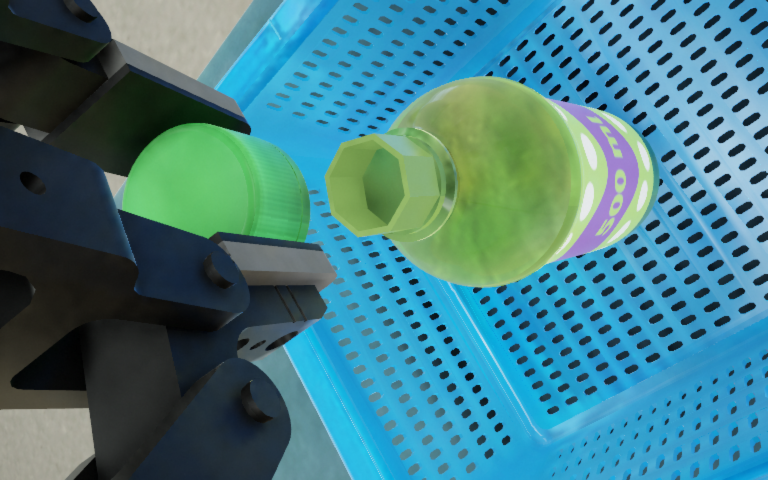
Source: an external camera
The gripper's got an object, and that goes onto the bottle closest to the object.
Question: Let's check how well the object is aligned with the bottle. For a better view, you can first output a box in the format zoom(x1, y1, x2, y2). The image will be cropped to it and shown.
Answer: zoom(90, 0, 540, 450)
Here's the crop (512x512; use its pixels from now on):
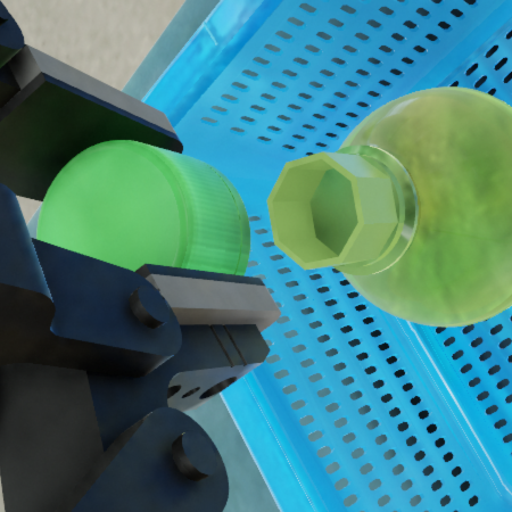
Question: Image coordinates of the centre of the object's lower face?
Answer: (173, 243)
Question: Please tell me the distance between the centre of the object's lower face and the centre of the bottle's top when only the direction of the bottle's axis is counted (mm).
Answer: 35.7
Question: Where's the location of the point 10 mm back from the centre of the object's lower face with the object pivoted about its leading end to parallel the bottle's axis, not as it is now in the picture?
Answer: (129, 246)
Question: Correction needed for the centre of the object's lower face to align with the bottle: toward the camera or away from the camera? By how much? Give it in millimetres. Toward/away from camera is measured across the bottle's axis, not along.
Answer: 5.5 mm toward
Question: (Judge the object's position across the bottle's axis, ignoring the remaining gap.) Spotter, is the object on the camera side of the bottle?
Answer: No
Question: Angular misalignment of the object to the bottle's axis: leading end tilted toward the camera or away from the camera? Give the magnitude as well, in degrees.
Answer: 13° away
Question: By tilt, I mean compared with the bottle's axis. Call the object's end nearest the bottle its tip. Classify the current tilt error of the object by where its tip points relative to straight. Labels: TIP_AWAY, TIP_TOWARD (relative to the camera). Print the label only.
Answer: TIP_AWAY
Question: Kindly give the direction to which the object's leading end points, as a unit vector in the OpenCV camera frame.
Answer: [0.35, 0.06, 0.93]
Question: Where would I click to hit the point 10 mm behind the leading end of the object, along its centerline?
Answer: (140, 237)
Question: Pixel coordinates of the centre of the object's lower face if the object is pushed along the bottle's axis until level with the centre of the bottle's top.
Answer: (293, 235)
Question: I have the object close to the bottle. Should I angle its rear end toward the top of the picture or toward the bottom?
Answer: Bottom
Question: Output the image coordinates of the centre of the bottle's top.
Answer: (313, 211)
